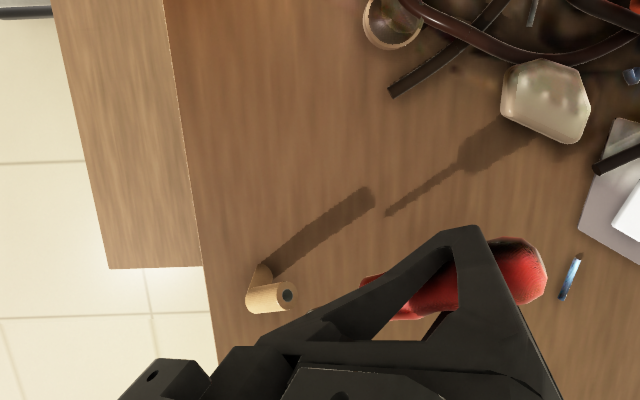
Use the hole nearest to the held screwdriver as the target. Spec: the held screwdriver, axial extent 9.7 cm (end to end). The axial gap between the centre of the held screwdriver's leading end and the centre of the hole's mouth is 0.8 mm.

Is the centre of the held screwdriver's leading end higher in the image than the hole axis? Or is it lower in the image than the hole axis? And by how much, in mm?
lower, 9.6 mm
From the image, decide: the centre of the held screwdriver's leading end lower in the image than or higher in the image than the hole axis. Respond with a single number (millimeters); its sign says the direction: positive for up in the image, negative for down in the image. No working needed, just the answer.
-9.6
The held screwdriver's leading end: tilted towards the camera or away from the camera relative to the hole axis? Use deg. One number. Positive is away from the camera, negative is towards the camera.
-7
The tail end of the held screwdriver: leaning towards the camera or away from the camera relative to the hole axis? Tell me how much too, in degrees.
away, 7°
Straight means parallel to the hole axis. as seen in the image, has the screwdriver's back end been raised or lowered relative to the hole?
it's been raised.
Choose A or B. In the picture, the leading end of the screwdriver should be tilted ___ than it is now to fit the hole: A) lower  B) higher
B
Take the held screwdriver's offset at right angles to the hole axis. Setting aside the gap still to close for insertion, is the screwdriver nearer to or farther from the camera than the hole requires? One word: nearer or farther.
farther
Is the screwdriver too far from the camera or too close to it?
Too far from the camera, by 9.0 mm.
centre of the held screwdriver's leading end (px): [306, 315]
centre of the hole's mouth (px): [287, 295]
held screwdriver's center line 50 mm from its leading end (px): [404, 293]
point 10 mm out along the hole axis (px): [302, 293]
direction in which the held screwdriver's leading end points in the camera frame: [-0.76, 0.34, 0.56]
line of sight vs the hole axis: 39°
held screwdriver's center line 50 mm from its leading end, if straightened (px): [398, 307]
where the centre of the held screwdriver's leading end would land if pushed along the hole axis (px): [304, 315]
